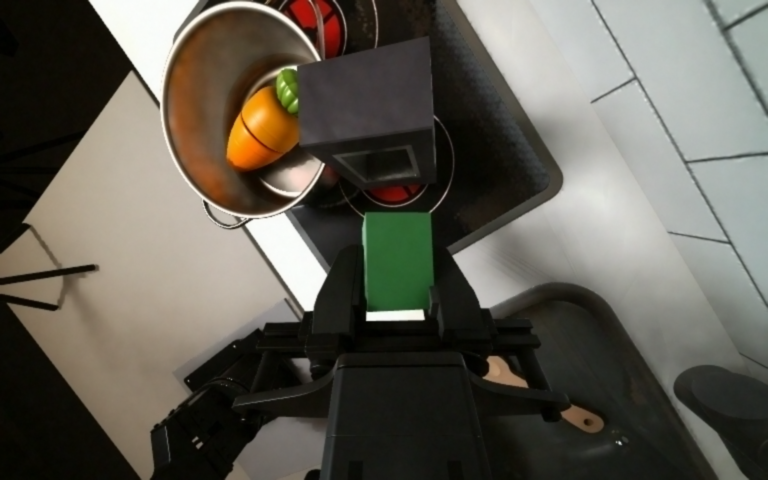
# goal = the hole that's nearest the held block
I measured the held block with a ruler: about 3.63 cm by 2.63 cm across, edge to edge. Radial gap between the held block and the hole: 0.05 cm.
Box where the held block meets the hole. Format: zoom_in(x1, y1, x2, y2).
zoom_in(230, 110, 460, 340)
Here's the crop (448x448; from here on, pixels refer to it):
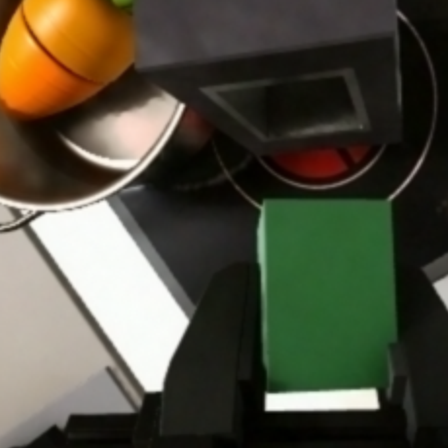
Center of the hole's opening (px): [298, 112]
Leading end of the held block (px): [315, 216]
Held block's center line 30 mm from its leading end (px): [318, 343]
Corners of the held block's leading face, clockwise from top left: [263, 198], [391, 199], [351, 228], [257, 228]
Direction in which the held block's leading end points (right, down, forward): [-0.02, -0.99, 0.11]
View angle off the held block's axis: 79 degrees
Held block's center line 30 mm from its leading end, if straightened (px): [319, 342]
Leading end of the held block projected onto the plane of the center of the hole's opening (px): [311, 111]
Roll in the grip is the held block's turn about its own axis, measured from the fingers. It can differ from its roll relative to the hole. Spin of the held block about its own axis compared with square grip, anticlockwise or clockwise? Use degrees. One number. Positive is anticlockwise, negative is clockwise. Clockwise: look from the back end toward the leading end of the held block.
-8
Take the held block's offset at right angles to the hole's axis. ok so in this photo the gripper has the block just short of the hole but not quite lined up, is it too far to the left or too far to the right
too far to the right
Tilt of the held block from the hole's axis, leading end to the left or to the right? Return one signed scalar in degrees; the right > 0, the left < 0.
1
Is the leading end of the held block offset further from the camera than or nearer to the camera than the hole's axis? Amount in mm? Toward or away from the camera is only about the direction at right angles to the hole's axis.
Nearer, 1 mm
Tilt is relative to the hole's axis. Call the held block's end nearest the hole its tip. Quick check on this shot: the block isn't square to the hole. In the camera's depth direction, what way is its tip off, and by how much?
Away from the camera, 5°
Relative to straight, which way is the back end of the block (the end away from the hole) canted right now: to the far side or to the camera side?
Camera side
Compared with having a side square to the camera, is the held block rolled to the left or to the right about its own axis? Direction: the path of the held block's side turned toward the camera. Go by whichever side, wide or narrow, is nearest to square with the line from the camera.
Right
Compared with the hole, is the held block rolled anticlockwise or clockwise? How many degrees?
Clockwise, 20 degrees
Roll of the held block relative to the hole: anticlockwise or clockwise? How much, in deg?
Clockwise, 20 degrees
